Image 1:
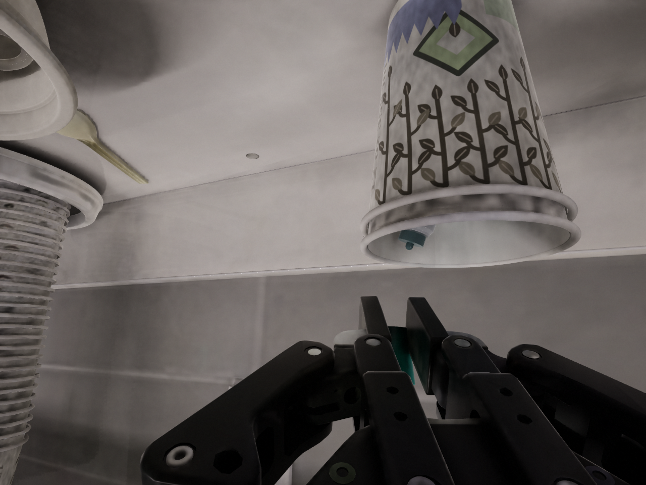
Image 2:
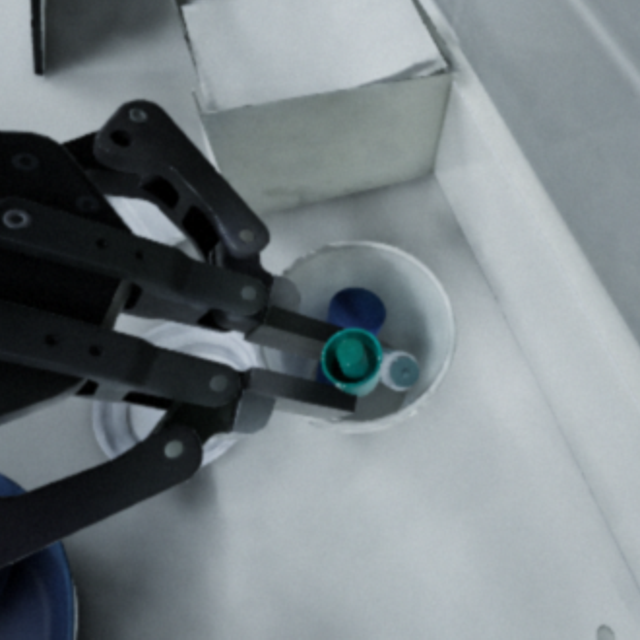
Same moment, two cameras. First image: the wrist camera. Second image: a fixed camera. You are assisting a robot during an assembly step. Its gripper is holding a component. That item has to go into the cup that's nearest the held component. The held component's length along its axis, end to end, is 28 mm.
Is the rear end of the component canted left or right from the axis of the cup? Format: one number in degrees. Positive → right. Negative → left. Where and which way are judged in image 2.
-5

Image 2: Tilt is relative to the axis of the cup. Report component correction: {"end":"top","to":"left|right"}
{"end":"top","to":"right"}

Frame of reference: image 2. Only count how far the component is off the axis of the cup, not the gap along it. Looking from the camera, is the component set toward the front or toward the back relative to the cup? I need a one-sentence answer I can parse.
It is set toward the front.

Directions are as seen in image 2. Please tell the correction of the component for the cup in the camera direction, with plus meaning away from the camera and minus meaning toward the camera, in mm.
+31.4 mm

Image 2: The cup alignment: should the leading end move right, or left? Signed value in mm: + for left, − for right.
-0.7

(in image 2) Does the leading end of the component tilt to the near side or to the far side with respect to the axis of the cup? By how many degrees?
1 degree to the near side

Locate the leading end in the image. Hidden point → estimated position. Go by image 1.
(390, 328)

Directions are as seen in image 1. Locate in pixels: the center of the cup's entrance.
(461, 249)

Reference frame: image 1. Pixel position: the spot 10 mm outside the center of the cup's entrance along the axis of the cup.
(462, 271)

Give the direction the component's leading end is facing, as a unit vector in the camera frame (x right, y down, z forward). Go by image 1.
[0.03, -0.94, 0.33]

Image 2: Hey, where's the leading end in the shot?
(358, 375)

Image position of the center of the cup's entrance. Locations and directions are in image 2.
(359, 325)

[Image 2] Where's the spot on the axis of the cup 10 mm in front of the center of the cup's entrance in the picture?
(359, 317)

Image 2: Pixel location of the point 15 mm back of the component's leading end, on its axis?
(354, 363)

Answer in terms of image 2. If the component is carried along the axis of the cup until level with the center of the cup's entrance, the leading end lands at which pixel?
(358, 396)

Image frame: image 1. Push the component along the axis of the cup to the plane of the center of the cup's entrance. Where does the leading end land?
(389, 249)

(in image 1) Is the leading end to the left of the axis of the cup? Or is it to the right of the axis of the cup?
left
